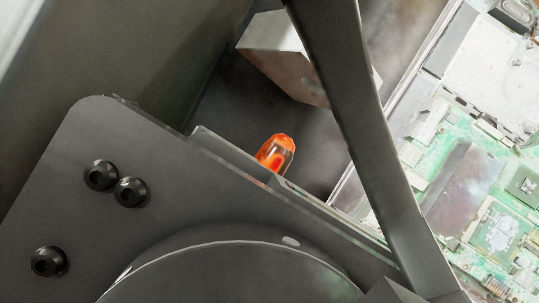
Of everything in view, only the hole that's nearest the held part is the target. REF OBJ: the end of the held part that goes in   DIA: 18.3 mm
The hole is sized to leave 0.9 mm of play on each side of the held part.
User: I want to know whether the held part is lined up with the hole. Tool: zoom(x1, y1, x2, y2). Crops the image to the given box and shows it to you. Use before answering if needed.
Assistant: zoom(220, 20, 390, 190)
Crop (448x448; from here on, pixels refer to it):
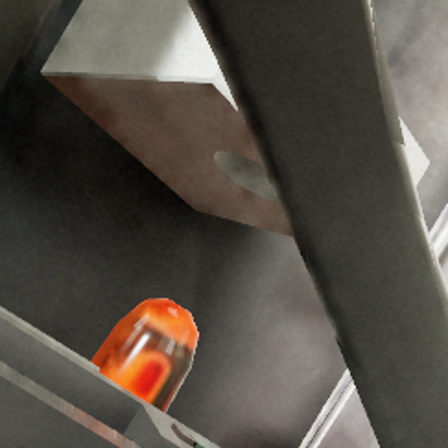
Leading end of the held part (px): [178, 305]
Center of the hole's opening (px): [253, 178]
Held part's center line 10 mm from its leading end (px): [153, 346]
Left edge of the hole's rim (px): [213, 154]
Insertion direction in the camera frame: [0.51, -0.86, 0.01]
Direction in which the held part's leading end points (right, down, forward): [0.53, -0.84, -0.09]
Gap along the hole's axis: 33 mm
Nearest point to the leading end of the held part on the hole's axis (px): [176, 309]
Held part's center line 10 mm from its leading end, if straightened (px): [154, 347]
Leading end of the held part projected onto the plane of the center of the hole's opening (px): [261, 165]
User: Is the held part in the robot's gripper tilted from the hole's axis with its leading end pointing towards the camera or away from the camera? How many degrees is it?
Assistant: 6° towards
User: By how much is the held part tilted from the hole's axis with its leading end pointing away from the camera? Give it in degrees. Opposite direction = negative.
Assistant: -6
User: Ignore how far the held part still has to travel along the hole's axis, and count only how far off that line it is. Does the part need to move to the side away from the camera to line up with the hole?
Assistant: Yes
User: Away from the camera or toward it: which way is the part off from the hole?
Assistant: toward
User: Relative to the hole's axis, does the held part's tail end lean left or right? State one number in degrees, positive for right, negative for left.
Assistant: -1
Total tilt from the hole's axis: 6°
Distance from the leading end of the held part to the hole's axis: 10 mm
